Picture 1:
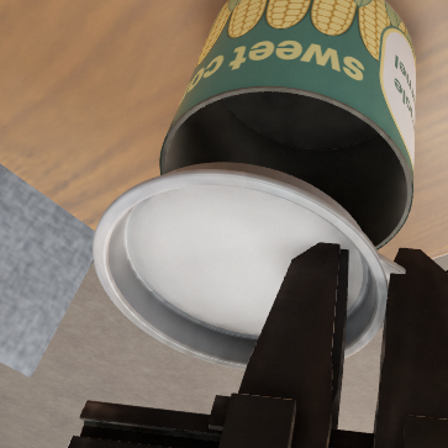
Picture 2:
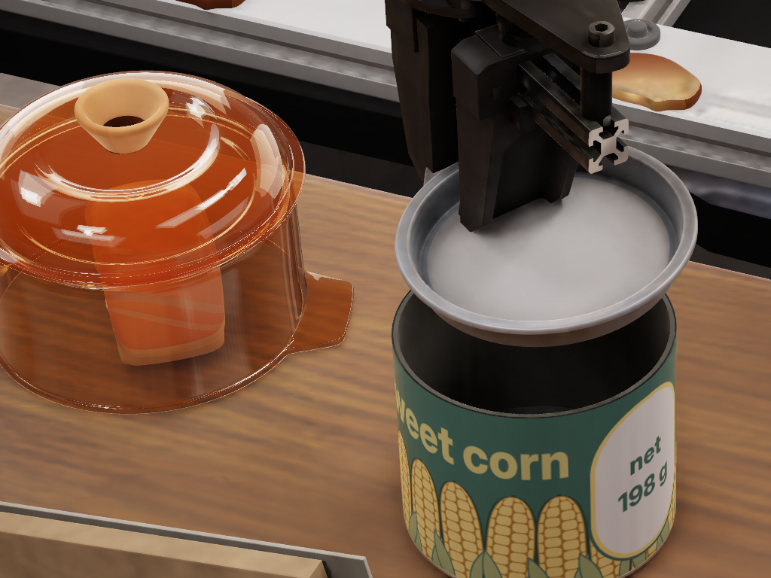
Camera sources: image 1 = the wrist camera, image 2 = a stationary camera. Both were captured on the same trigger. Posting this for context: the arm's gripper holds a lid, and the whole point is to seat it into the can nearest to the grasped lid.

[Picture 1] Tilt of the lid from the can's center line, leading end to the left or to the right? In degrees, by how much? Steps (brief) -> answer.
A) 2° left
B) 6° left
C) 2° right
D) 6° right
Leading end at (248, 260)
10 mm back along its center line: (238, 294)
If it were straight, that would be at (239, 296)
The difference has a component of 1.3 px to the left
At about 4.52 px/mm, that's 1.3 / 4.52 = 0.3 mm
Its rear end leans asin(0.3 / 10) = 2° that way, so its leading end points to the right
Answer: C

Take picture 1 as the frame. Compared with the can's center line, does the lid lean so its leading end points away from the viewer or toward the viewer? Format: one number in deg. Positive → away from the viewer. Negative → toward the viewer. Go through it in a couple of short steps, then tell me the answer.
Leading end at (248, 260)
10 mm back along its center line: (238, 294)
If it were straight, that would be at (239, 296)
The difference has a component of 2.1 px toward the viewer
At about 2.44 px/mm, that's 2.1 / 2.44 = 0.9 mm
Its rear end leans asin(0.9 / 10) = 5° that way, so its leading end points away from the viewer
Answer: 5

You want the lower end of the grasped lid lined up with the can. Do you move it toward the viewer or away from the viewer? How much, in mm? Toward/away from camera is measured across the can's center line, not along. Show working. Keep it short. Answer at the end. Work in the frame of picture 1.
Picture 1: leading end at (248, 260), can at (285, 189)
Picture 2: leading end at (548, 258), can at (534, 327)
Let g be the gap along the axis, d the offset away from picture 1's camera, and s the offset to the right in picture 1
s ≈ -5.0 mm
In picture 1 it looks 18.1 mm out along the axis: 0.73 g + 0.68 d + 0.01 s = 18.1
In picture 2 it looks 3.7 mm across the axis (right is positive): 0.95 d - 0.3 s = 3.7
Solving: g = 22.7 mm, d = 2.3 mm
Answer: toward, 2.3 mm
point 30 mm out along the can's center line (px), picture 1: (265, 286)
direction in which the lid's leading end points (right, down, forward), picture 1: [0.12, -0.67, 0.73]
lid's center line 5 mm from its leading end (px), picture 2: (546, 241)
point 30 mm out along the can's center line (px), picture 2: (530, 221)
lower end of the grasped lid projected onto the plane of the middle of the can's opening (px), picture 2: (550, 338)
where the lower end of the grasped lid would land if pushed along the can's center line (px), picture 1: (265, 191)

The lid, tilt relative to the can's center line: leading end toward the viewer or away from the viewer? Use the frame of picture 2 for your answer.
away
